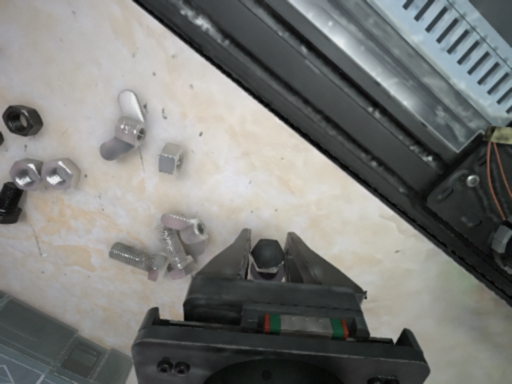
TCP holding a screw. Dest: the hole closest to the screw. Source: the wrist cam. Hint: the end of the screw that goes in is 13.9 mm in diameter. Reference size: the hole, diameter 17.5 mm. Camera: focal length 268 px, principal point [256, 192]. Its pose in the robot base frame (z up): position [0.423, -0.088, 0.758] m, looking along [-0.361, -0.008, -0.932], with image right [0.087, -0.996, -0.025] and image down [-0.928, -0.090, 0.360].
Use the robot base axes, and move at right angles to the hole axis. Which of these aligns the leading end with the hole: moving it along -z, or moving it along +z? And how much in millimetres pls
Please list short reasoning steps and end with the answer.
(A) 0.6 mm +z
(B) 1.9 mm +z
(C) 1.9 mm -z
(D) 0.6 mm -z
Move right ≈ 1.8 mm, along [-0.06, -0.99, 0.13]
Move to the far side ≈ 2.4 mm, along [0.42, -0.15, -0.90]
z: 1.8 × 0.13 + 2.4 × -0.9 = -1.9 mm
So: C
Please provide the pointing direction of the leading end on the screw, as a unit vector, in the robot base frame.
[-0.77, -0.04, -0.63]
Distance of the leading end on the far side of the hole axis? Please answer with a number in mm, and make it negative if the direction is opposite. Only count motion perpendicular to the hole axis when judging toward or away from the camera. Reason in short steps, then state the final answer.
Leading end at [265, 266], hole at [267, 269]
Gap along the axis ≈ 9.1 mm
Pushed straight in, it lands at [264, 271]
Its miss has a component of 2.6 px to the near side
Scale that way ≈ 1.11 px/mm
Offset = 2.6 / 1.11 = 2.3 mm
So: -2.3
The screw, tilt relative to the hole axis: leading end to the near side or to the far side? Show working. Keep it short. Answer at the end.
If it were straight, the screw would be seen about 29° from end-on
It's seen about 14° from end-on
Its tail end leans 29 - 14 = 15° to the near side, so its leading end points to the far side
So: Far side
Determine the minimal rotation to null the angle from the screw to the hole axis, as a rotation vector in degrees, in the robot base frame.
[1, 14, -2]
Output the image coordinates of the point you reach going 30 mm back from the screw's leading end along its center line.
[268, 255]
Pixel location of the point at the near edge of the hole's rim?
[265, 279]
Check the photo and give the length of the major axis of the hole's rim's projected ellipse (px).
21 px
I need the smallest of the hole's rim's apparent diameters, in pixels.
19 px
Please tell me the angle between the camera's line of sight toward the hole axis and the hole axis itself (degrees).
28 degrees
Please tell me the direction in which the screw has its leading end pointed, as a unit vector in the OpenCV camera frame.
[-0.02, 0.50, 0.87]
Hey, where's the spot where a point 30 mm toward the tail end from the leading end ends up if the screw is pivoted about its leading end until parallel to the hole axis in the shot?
[269, 245]
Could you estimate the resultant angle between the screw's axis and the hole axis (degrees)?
14 degrees
